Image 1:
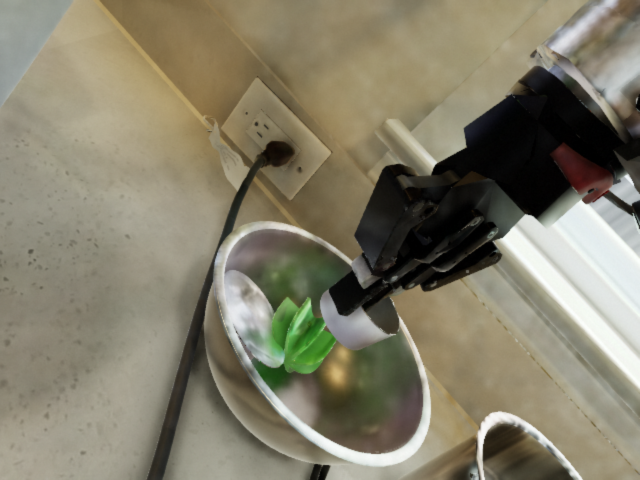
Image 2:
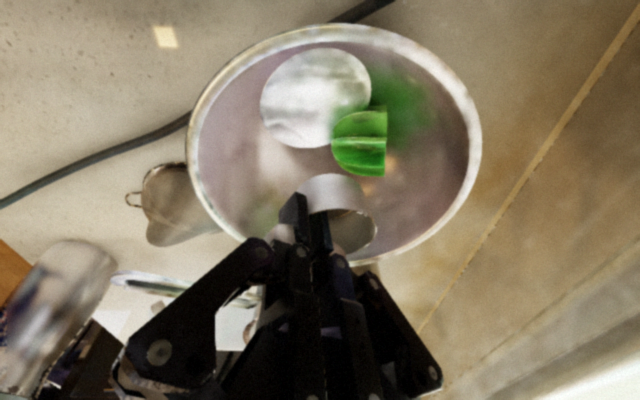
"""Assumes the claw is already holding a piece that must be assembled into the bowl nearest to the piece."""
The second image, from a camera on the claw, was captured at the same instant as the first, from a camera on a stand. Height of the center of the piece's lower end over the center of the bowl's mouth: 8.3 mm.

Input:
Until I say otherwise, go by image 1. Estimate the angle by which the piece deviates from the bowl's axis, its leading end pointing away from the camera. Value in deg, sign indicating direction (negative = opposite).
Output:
-4
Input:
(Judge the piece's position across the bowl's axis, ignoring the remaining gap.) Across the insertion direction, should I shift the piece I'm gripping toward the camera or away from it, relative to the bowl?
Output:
I should shift it away from the camera.
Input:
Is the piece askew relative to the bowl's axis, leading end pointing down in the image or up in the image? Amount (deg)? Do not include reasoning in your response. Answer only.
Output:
Up, 7°
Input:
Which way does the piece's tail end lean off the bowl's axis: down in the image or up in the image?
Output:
Down
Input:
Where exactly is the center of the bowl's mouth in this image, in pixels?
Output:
[334, 325]
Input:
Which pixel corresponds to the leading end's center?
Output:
[341, 321]
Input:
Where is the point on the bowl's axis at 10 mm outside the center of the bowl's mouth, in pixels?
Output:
[343, 317]
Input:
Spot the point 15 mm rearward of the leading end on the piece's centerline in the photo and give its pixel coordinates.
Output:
[357, 310]
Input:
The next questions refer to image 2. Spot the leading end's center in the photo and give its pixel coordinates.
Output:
[329, 197]
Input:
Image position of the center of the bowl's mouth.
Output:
[332, 188]
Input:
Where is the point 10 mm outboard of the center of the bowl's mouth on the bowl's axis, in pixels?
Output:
[332, 198]
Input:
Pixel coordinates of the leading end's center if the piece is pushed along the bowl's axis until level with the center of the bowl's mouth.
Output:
[328, 189]
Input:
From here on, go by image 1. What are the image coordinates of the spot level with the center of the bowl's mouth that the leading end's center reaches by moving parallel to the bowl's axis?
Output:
[333, 327]
